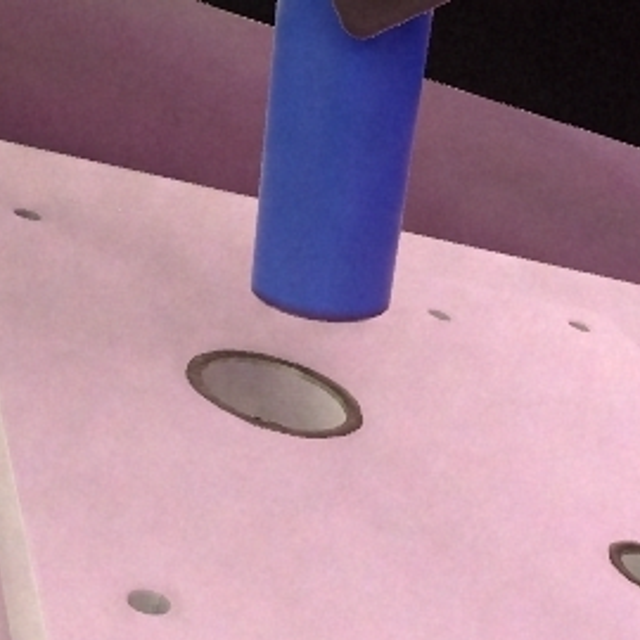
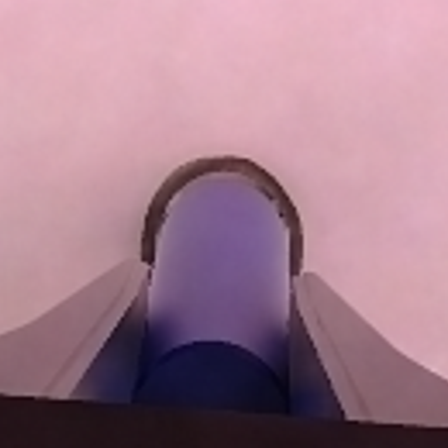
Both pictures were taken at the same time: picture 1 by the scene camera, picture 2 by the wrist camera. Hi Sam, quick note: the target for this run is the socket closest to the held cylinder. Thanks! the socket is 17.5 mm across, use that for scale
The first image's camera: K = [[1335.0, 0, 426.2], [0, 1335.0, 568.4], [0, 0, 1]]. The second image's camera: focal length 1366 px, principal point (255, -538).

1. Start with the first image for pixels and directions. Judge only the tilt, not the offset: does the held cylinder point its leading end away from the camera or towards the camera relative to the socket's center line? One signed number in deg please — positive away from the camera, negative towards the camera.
0
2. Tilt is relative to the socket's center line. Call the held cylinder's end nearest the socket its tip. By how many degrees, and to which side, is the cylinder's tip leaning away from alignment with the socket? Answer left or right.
10 degrees, right
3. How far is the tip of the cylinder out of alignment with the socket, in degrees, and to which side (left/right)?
10 degrees, right
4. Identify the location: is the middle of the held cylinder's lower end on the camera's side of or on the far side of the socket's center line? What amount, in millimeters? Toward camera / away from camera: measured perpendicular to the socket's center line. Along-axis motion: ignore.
0 mm
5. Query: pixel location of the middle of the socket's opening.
(276, 392)
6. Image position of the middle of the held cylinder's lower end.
(320, 298)
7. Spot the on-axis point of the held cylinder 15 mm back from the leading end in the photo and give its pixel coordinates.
(335, 166)
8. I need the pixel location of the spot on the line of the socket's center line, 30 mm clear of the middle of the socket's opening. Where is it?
(351, 146)
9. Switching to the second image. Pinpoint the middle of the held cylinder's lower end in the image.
(223, 247)
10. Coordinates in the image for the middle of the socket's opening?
(222, 246)
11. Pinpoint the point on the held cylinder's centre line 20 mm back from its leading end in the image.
(218, 312)
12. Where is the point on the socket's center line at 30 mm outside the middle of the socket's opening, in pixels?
(221, 289)
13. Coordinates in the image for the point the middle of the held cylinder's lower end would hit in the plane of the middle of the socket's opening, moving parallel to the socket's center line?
(223, 232)
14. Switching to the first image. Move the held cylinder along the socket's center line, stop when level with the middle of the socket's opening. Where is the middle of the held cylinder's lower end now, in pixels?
(289, 396)
